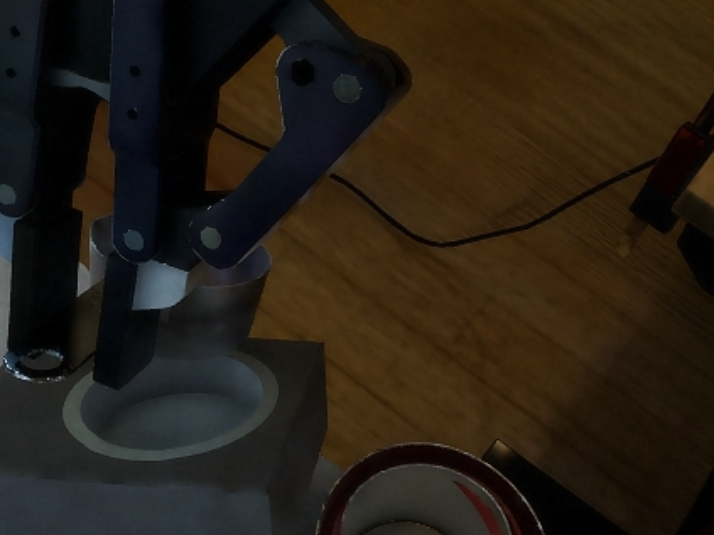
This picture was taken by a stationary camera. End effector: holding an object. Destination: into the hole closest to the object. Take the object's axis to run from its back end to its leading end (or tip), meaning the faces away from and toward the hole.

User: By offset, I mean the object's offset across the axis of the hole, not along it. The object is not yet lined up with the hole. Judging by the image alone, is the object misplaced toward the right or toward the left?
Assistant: Toward the right
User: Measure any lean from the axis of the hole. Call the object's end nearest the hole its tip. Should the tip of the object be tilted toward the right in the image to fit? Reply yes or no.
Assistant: yes
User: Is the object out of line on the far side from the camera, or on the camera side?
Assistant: On the far side from the camera, 26.0 mm.
